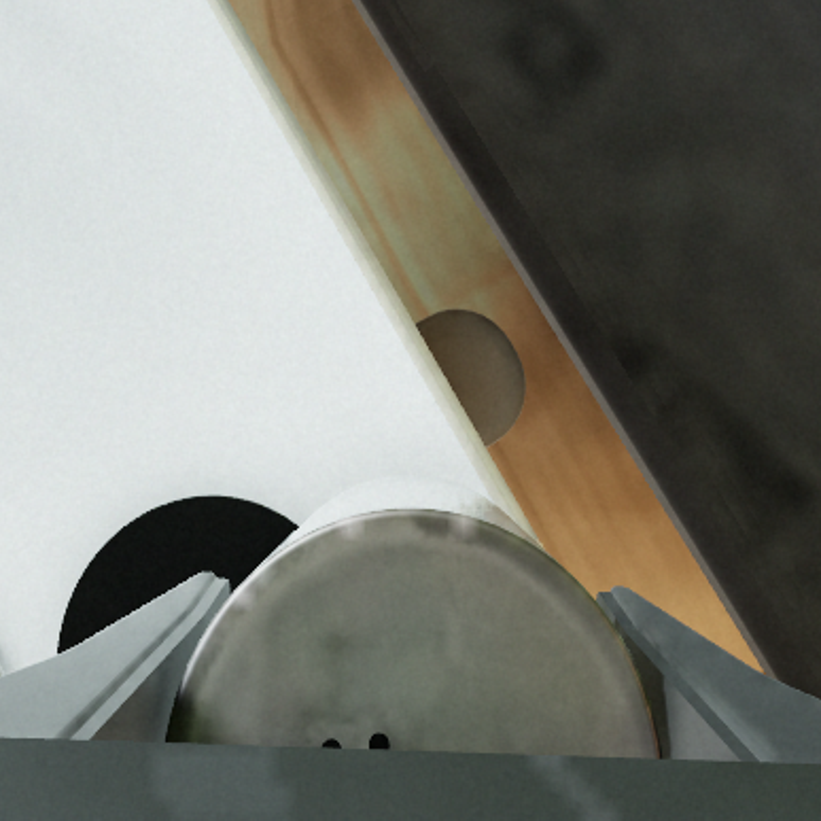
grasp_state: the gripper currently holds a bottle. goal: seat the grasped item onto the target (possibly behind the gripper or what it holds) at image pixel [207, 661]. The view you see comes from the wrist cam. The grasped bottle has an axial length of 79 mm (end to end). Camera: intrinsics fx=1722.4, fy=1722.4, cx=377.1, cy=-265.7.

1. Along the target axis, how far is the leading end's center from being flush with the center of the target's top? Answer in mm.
Hard to tell when looking along the axis: probably 0 to 12 mm. A side view would settle it.
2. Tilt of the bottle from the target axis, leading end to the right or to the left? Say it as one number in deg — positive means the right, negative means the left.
-1
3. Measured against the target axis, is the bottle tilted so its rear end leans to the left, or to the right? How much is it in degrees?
Right, 1°
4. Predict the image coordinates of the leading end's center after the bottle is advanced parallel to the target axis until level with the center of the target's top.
(410, 633)
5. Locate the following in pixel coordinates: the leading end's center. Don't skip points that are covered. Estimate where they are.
(410, 639)
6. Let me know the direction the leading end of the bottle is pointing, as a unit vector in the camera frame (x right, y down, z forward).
[0.02, 0.37, 0.93]
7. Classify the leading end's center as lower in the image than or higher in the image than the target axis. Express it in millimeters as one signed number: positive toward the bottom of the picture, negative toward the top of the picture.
-2.8
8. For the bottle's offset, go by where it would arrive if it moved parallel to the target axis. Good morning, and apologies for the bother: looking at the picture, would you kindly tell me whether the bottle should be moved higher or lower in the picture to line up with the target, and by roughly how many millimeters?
Lower, by 2.8 mm
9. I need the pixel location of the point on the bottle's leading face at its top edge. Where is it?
(409, 474)
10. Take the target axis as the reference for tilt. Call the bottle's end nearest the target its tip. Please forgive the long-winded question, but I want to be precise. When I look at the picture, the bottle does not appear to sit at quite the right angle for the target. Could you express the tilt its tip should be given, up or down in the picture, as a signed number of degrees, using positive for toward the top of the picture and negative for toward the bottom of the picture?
+4°
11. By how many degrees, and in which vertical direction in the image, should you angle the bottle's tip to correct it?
4° up
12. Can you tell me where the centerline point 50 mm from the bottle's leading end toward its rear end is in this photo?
(411, 714)
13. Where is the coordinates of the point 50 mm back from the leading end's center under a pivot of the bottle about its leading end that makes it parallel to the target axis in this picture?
(401, 768)
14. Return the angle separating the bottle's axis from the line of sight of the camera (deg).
6°
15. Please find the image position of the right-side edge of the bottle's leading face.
(562, 640)
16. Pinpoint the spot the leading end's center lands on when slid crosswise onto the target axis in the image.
(203, 668)
